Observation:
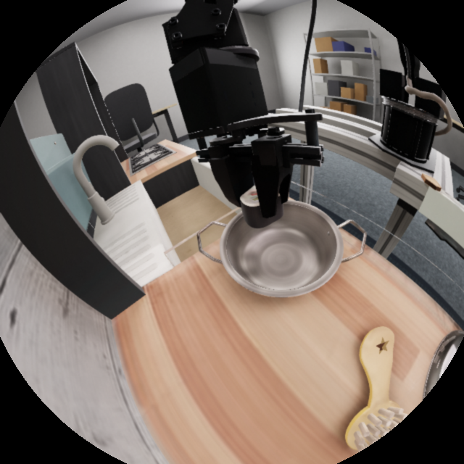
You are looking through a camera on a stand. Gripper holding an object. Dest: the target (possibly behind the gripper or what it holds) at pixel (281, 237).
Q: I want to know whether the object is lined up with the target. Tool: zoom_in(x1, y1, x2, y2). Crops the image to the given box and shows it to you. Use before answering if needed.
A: zoom_in(150, 130, 360, 340)
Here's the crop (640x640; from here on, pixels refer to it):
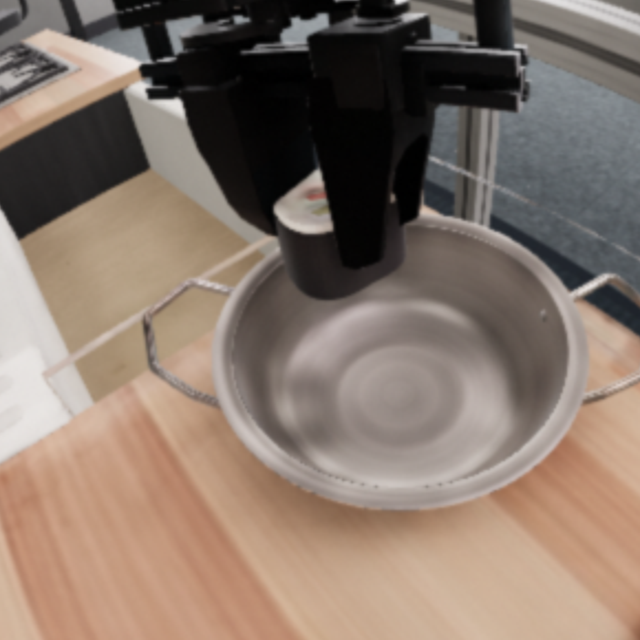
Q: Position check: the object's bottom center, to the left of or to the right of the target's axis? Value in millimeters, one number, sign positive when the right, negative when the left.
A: -13.3
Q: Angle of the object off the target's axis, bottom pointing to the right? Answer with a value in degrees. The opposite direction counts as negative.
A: 2
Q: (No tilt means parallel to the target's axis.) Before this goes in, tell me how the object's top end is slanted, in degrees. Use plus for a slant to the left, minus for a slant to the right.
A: +2°
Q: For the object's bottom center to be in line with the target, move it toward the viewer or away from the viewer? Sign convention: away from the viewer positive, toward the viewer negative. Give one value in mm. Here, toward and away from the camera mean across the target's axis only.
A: -21.2
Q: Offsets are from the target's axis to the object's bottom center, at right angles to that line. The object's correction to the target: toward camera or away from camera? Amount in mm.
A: Toward camera, 21.2 mm.
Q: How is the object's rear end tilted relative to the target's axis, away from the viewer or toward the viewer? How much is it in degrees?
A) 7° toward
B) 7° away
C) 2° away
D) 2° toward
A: B
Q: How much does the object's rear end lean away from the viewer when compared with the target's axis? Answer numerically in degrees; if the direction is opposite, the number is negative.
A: 7
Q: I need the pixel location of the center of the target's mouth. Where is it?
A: (400, 326)
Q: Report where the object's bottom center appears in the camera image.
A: (346, 262)
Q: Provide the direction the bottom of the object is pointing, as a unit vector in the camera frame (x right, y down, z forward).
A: [0.23, 0.76, 0.60]
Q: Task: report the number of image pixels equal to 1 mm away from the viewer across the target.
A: 3.0
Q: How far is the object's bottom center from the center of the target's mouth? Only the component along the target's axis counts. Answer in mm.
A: 3.3 mm
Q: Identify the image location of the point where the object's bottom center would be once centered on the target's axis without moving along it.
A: (400, 317)
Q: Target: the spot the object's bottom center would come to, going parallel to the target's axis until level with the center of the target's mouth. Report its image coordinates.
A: (347, 271)
